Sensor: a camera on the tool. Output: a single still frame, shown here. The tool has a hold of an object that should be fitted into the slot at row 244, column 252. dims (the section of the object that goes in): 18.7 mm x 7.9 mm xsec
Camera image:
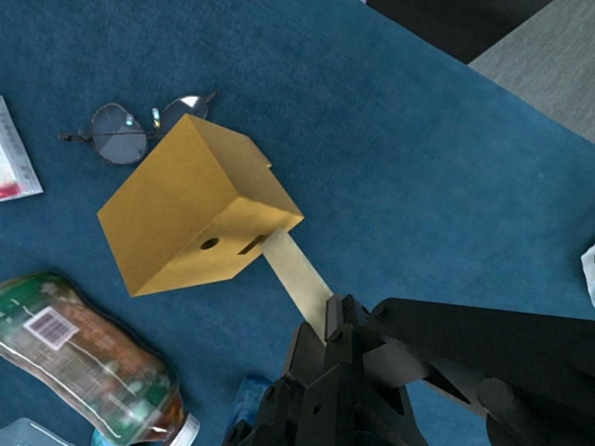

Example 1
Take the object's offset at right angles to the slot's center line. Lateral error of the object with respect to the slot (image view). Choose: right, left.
Right
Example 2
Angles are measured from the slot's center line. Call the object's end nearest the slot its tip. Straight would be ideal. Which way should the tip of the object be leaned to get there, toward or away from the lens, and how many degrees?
Toward the lens, 10°
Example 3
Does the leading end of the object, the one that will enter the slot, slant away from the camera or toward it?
away
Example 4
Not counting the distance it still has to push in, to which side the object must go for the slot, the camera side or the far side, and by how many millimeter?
To the camera side, 5.1 mm.
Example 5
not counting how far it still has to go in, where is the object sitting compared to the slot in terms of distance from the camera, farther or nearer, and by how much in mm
farther, 5.1 mm
